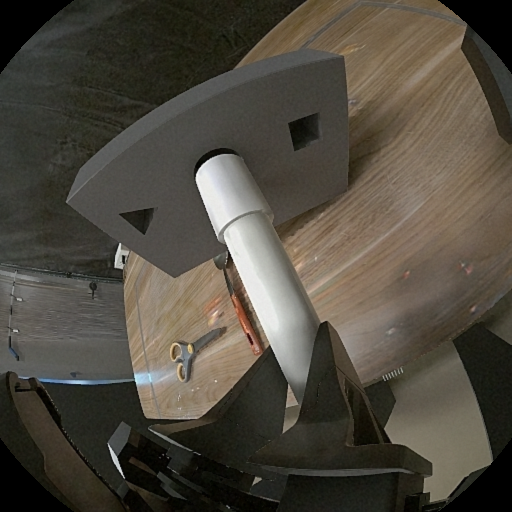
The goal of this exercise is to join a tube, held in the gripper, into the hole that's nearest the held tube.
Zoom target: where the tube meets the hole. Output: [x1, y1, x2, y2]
[70, 50, 360, 340]
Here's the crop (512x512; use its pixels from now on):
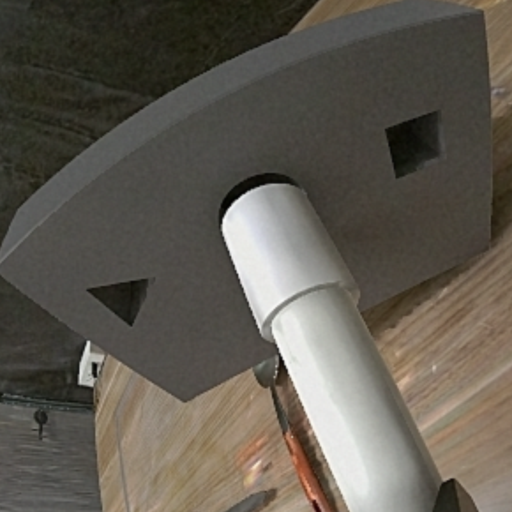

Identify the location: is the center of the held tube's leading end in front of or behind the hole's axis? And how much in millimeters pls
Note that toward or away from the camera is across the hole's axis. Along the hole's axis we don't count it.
2 mm in front

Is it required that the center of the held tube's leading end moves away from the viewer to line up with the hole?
Yes

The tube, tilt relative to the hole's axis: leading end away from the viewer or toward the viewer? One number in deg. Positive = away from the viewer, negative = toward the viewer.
-13

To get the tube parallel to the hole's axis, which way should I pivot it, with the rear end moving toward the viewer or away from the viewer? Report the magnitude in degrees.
13 deg toward

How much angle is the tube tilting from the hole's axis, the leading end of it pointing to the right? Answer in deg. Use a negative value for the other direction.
0
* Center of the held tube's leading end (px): (266, 218)
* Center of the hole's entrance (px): (264, 214)
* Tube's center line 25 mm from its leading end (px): (290, 268)
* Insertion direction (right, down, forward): [-0.35, -0.78, 0.51]
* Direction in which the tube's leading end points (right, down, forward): [-0.40, -0.86, 0.30]
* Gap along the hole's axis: 6 mm
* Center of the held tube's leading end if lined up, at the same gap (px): (268, 222)
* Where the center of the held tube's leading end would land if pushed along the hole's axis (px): (262, 209)
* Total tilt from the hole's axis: 13 deg
